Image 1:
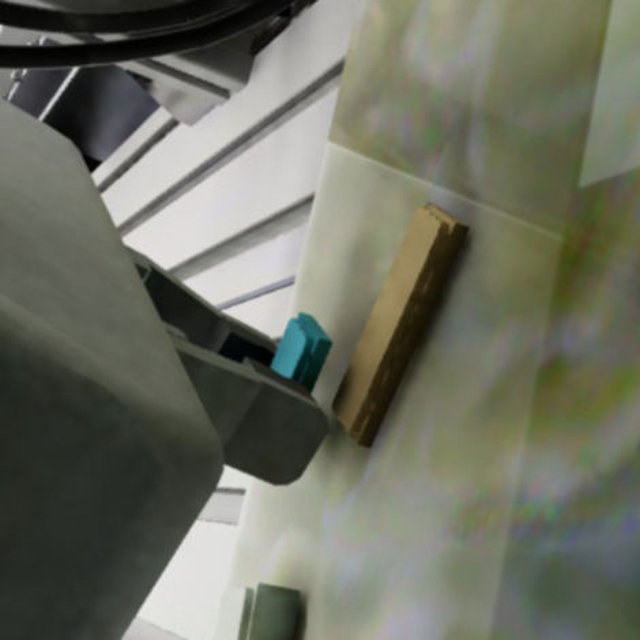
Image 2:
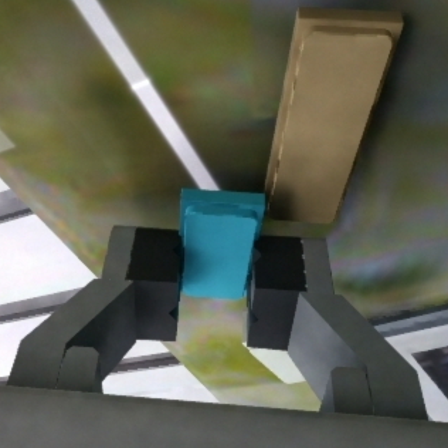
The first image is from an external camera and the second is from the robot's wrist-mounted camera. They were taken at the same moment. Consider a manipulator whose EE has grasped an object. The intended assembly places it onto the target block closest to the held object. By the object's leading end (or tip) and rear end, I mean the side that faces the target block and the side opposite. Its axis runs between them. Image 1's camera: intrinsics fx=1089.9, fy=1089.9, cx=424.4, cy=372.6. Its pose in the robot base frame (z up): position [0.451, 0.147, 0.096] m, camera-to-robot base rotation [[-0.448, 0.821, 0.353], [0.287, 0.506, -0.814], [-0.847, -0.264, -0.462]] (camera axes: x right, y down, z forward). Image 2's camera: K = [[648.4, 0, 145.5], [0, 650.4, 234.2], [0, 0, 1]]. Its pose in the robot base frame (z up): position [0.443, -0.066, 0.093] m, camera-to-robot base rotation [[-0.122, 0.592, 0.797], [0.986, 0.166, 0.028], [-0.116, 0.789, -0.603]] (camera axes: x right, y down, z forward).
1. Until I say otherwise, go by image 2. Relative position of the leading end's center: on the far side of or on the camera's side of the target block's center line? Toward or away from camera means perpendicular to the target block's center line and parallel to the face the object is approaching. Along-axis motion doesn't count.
far side
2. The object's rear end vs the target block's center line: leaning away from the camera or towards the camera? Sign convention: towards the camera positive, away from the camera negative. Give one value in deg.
-1
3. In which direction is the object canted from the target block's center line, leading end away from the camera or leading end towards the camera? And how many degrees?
towards, 1 degree
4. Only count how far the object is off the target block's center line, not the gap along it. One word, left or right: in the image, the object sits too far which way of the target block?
left
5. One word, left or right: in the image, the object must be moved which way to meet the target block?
right
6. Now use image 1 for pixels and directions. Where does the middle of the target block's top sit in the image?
(383, 319)
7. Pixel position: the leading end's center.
(294, 395)
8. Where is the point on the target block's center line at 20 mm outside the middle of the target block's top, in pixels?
(291, 289)
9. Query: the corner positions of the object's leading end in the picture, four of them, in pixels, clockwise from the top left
(312, 315), (333, 342), (276, 476), (259, 443)
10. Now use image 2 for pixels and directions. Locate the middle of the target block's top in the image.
(321, 143)
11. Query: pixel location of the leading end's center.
(217, 240)
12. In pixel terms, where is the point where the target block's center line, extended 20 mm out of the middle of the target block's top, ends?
(326, 231)
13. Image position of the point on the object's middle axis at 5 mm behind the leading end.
(216, 260)
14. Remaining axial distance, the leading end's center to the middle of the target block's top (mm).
4.1 mm
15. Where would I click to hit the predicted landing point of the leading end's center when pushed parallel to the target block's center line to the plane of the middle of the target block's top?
(218, 225)
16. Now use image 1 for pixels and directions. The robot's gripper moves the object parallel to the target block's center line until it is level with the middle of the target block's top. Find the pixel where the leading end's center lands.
(312, 399)
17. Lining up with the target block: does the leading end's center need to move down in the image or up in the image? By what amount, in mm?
up, 20.1 mm
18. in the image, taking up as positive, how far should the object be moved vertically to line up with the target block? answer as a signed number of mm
+20.1 mm
